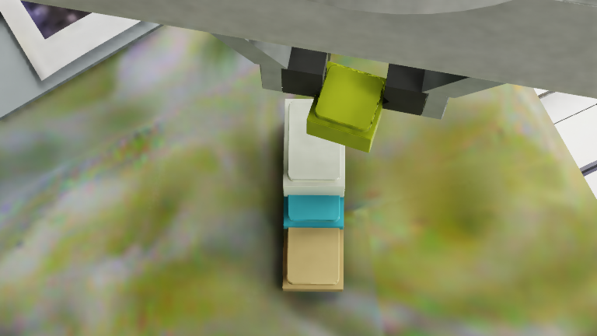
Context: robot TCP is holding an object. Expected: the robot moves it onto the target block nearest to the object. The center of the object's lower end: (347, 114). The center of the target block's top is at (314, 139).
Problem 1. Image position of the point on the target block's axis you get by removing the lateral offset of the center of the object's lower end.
(314, 117)
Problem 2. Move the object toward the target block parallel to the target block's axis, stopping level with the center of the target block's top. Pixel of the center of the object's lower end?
(345, 136)
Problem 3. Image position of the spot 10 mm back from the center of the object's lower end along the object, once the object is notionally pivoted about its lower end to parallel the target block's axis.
(348, 99)
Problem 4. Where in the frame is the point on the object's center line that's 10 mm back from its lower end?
(349, 99)
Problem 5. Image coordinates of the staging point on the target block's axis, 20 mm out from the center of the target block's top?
(314, 112)
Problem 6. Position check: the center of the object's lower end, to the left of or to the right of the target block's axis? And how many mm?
7.9 mm right
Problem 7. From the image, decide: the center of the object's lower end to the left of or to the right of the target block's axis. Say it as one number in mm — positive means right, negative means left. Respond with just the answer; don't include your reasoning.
7.9
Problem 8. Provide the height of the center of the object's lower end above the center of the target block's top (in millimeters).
16.4
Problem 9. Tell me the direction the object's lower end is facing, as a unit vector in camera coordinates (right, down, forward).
[0.00, 0.31, 0.95]
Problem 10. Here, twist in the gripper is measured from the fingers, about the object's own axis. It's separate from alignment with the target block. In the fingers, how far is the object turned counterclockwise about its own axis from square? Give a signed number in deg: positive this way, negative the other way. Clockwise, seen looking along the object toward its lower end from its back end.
-8
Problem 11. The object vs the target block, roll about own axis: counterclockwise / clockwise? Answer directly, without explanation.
Clockwise
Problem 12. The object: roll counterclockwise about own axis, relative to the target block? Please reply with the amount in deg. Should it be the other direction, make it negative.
-17
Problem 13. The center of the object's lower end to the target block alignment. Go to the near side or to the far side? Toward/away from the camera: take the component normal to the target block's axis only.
Near side
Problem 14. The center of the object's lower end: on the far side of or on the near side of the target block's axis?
Far side
